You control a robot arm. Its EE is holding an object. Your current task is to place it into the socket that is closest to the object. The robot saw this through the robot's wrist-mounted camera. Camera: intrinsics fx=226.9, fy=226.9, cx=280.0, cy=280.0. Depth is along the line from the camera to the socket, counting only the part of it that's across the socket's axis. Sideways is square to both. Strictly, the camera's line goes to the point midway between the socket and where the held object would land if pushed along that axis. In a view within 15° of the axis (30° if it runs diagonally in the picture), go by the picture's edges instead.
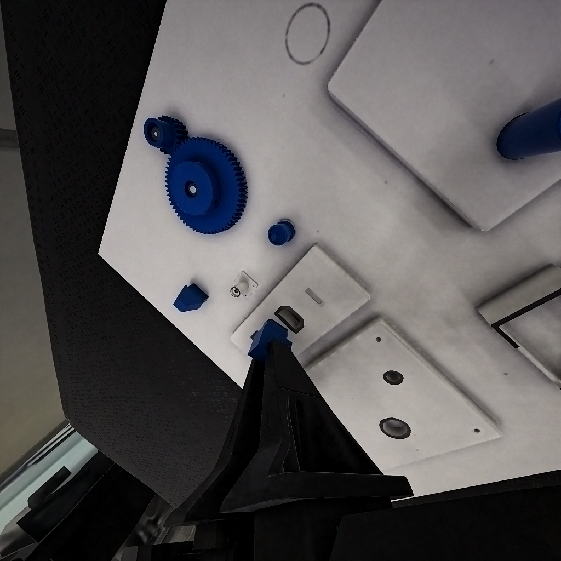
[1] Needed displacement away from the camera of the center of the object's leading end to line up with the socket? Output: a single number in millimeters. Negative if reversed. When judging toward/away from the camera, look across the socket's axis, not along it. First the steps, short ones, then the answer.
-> Leading end at (276, 327), socket at (290, 318)
Gap along the axis ≈ 22.4 mm
Pushed straight in, it lands at (287, 311)
Its miss has a component of 4.0 px toward the camera
Scale that way ≈ 1.08 px/mm
Offset = 4.0 / 1.08 = 3.7 mm
=> 3.7
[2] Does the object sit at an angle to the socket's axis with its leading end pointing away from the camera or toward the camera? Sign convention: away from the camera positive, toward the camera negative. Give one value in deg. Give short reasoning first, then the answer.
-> Leading end at (276, 327)
10 mm back along its center line: (273, 338)
If it were straight, that would be at (271, 336)
The difference has a component of 0.7 px away from the camera
At about 1.21 px/mm, that's 0.7 / 1.21 = 0.6 mm
Its tail end leans asin(0.6 / 10) = 3° that way, so its leading end points toward the camera
=> -3
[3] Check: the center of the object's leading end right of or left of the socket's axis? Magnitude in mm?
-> Left, 4.9 mm
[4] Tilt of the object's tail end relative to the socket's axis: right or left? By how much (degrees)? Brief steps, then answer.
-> Leading end at (276, 327)
10 mm back along its center line: (273, 338)
If it were straight, that would be at (271, 336)
The difference has a component of 3.4 px right
At about 1.59 px/mm, that's 3.4 / 1.59 = 2.1 mm
Its tail end leans asin(2.1 / 10) = 12° that way, so its leading end points left
=> Right, 12°
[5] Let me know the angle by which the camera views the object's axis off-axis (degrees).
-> 44°
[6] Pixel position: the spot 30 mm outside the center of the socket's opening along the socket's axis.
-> (276, 341)
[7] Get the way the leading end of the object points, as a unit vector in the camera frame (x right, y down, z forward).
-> [0.18, -0.51, 0.84]
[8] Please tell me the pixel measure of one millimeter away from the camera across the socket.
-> 1.1
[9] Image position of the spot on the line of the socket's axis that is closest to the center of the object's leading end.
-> (280, 335)
